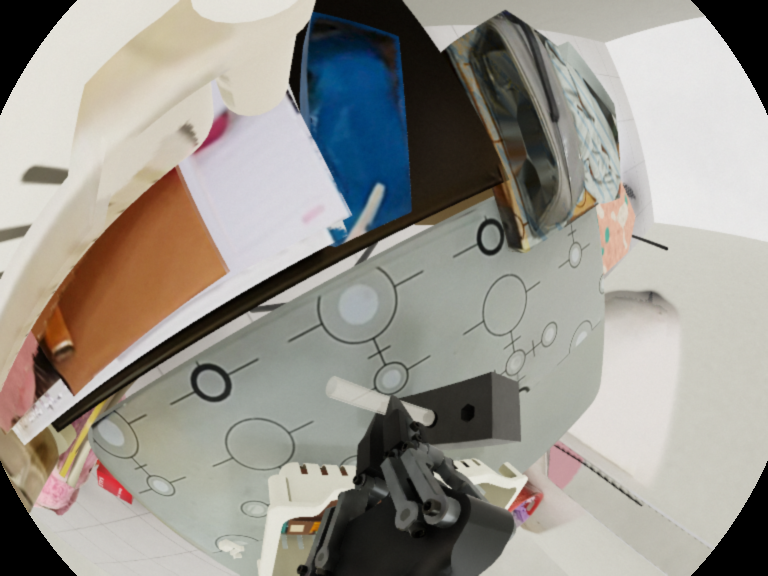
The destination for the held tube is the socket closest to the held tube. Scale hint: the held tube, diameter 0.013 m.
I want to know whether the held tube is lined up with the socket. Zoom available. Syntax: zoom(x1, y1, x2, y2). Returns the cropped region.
zoom(360, 370, 460, 470)
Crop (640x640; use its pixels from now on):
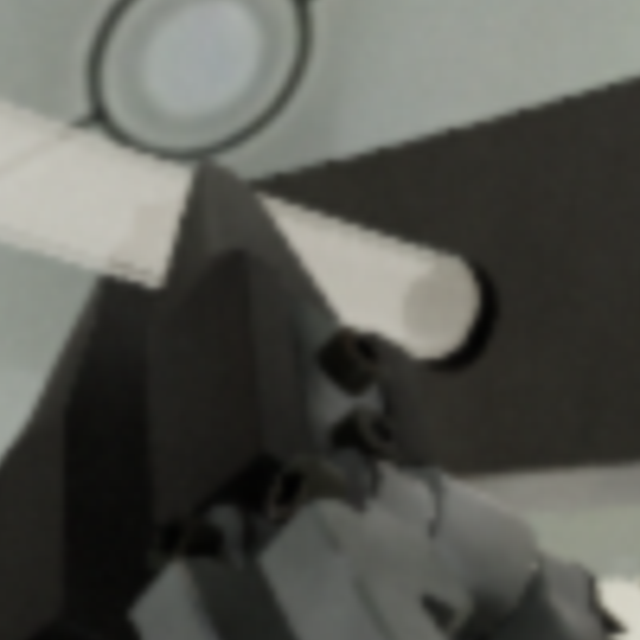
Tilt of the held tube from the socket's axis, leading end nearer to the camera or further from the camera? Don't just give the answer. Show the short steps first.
Leading end at (434, 307)
50 mm back along its center line: (127, 213)
If it were straight, that would be at (82, 217)
The difference has a component of 37.3 px nearer to the camera
At about 4.97 px/mm, that's 37.3 / 4.97 = 7.5 mm
Its rear end leans asin(7.5 / 50) = 9° that way, so its leading end points further from the camera
Answer: Further
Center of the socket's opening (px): (456, 317)
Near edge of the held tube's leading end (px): (475, 316)
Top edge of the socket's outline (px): (470, 261)
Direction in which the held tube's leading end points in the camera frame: [0.72, 0.48, 0.51]
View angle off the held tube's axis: 40 degrees
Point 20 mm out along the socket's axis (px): (327, 287)
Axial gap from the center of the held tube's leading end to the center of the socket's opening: 2.0 mm
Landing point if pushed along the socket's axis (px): (446, 309)
